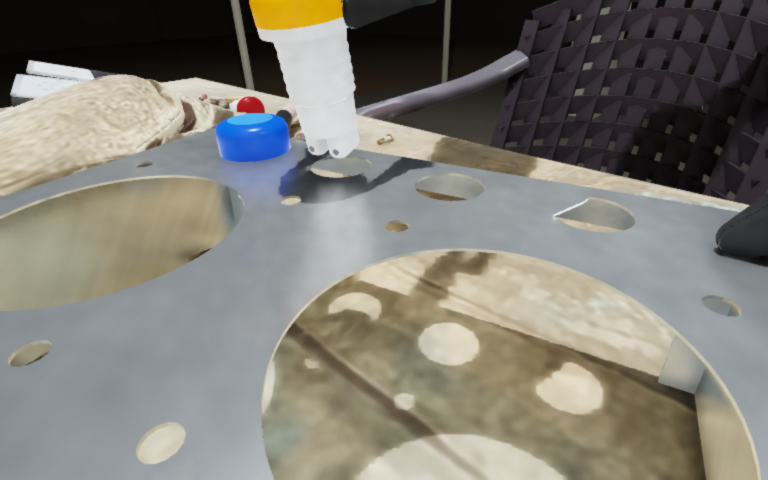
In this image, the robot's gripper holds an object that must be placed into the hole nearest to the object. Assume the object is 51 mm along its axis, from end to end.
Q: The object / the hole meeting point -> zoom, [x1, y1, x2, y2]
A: [200, 0, 480, 280]
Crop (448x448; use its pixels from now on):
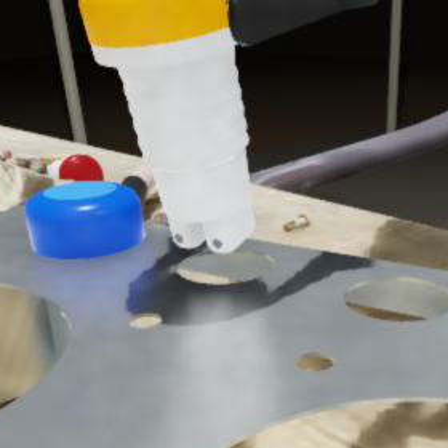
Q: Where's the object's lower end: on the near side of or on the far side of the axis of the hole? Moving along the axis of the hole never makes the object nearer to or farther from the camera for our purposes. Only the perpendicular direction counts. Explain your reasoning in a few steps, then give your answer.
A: Lower end at (216, 241), hole at (226, 265)
Gap along the axis ≈ 7.7 mm
Pushed straight in, it lands at (219, 276)
Its miss has a component of 10.4 px to the near side
Scale that way ≈ 1.66 px/mm
Offset = 10.4 / 1.66 = 6.3 mm
Answer: Near side
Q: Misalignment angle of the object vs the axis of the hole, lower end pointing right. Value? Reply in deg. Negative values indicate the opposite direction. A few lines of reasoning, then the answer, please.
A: Lower end at (216, 241)
30 mm back along its center line: (183, 90)
If it were straight, that would be at (203, 84)
The difference has a component of 19.7 px left
At about 5.53 px/mm, that's 19.7 / 5.53 = 3.6 mm
Its back end leans asin(3.6 / 30) = 7° that way, so its lower end points right
Answer: +7
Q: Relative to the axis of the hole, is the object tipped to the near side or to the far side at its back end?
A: Near side
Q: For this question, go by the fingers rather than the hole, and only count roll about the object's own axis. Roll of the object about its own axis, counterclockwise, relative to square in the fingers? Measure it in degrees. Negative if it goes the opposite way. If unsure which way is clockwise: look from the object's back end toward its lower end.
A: -2
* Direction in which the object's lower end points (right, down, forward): [0.13, 0.77, 0.63]
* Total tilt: 10°
